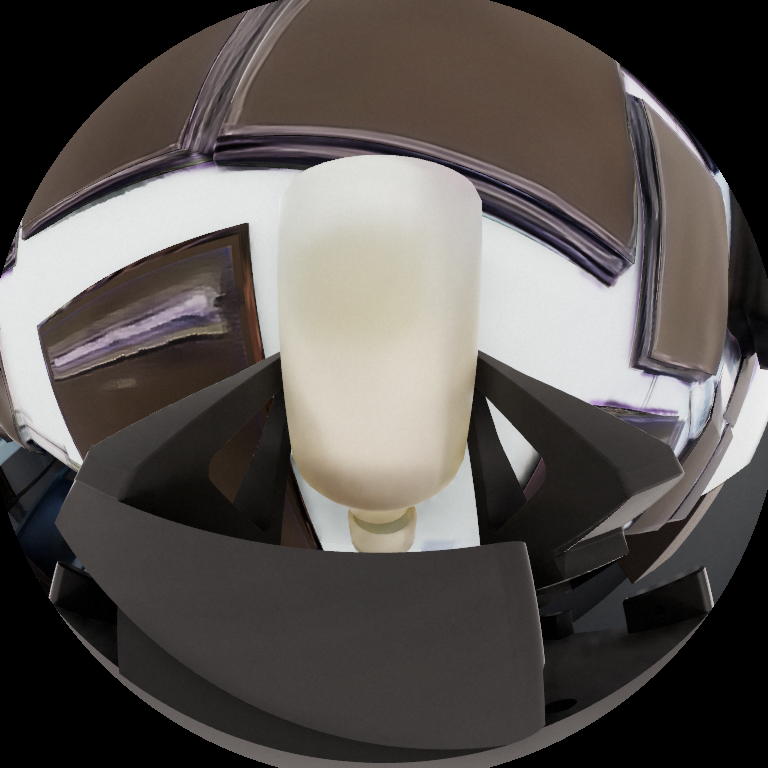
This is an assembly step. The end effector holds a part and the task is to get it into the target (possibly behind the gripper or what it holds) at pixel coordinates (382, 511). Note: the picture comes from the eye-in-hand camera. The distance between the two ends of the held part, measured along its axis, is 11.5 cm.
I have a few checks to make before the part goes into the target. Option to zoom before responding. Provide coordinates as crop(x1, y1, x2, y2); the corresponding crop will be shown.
crop(210, 250, 540, 580)
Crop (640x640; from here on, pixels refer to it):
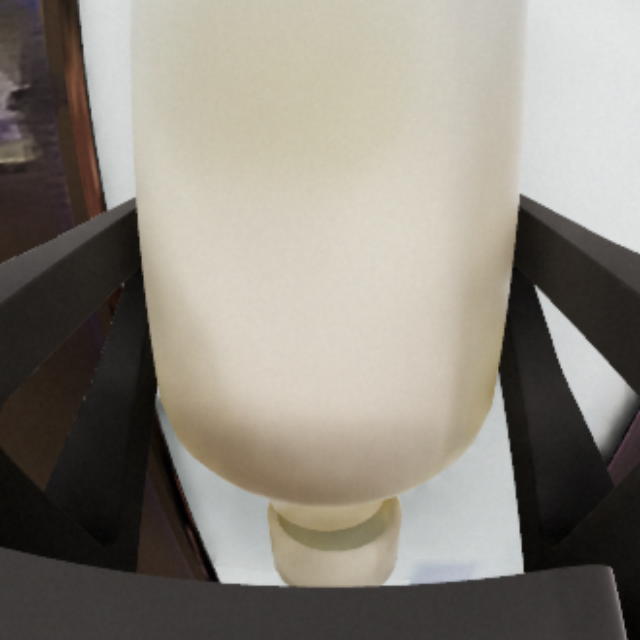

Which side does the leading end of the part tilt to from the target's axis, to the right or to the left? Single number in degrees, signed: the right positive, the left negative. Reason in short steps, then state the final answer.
Leading end at (326, 487)
50 mm back along its center line: (327, 275)
If it were straight, that would be at (323, 277)
The difference has a component of 3.6 px to the right
At about 5.82 px/mm, that's 3.6 / 5.82 = 0.6 mm
Its tail end leans asin(0.6 / 50) = 1° that way, so its leading end points to the left
=> -1

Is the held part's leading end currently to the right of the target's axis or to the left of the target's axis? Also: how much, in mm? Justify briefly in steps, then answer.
Leading end at (326, 487), target at (334, 506)
Gap along the axis ≈ 6.0 mm
Pushed straight in, it lands at (327, 506)
Its miss has a component of 7.8 px to the left
Scale that way ≈ 4.45 px/mm
Offset = 7.8 / 4.45 = 1.8 mm
=> Left, 1.8 mm

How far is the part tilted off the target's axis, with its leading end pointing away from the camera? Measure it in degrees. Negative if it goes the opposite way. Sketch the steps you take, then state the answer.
Leading end at (326, 487)
50 mm back along its center line: (327, 275)
If it were straight, that would be at (323, 277)
The difference has a component of 1.5 px further from the camera
At about 2.23 px/mm, that's 1.5 / 2.23 = 0.7 mm
Its tail end leans asin(0.7 / 50) = 1° that way, so its leading end points nearer to the camera
=> -1
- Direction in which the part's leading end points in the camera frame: [-0.01, 0.94, 0.34]
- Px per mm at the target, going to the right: 4.5
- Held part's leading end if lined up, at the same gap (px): (334, 488)
